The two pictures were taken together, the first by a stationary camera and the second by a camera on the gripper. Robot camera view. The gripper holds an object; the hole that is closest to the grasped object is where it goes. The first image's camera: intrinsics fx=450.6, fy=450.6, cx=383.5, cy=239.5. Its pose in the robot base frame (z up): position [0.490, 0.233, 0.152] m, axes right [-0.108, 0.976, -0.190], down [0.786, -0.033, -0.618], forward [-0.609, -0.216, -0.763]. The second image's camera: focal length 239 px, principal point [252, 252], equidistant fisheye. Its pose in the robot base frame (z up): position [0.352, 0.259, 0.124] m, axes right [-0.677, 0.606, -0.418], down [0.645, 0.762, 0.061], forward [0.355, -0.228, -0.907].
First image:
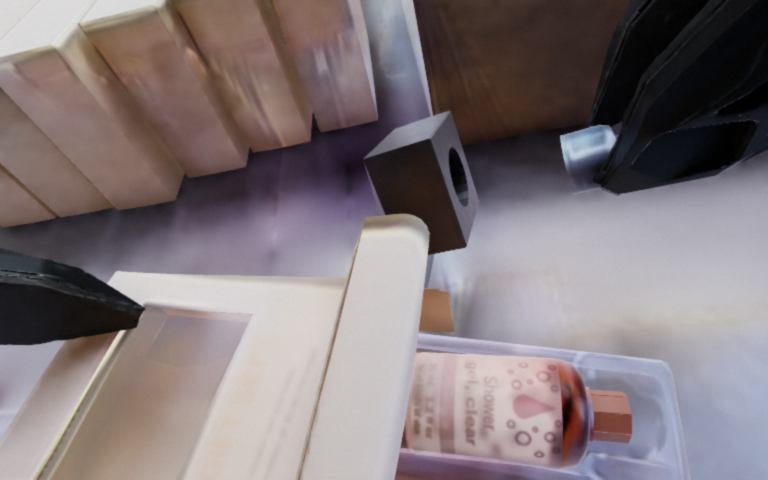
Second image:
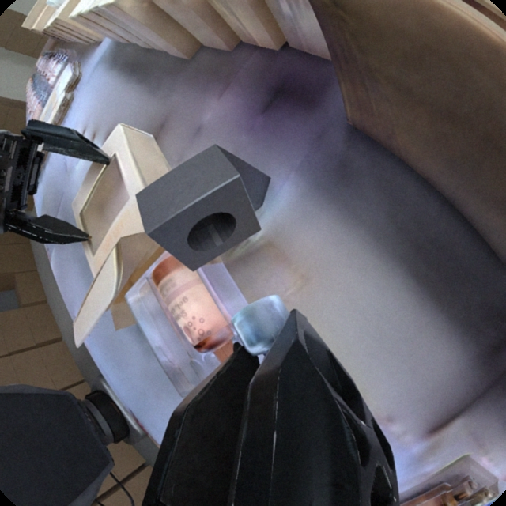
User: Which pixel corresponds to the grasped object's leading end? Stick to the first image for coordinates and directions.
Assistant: [566, 165]

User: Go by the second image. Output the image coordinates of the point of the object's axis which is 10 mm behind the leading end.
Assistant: [270, 337]

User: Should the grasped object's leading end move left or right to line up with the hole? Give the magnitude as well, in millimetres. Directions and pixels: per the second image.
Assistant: 0 mm

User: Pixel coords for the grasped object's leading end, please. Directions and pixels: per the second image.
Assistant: [255, 309]

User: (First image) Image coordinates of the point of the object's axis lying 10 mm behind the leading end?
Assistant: [604, 155]

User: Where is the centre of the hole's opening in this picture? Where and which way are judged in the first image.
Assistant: [459, 177]

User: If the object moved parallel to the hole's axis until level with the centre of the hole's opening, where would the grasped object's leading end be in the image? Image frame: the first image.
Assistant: [463, 191]

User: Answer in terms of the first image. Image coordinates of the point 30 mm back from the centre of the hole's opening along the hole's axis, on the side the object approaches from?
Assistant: [560, 149]

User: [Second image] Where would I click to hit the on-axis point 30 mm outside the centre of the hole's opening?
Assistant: [252, 305]

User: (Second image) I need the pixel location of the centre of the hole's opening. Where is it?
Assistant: [212, 232]

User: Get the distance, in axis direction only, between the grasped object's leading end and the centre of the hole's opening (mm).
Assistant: 30 mm

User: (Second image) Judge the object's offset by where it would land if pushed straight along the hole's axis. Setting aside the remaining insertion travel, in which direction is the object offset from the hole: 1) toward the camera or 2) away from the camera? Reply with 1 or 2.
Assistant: 2

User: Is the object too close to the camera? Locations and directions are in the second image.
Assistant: No.

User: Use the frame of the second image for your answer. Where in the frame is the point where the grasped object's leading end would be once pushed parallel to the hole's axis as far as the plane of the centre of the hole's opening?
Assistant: [216, 239]
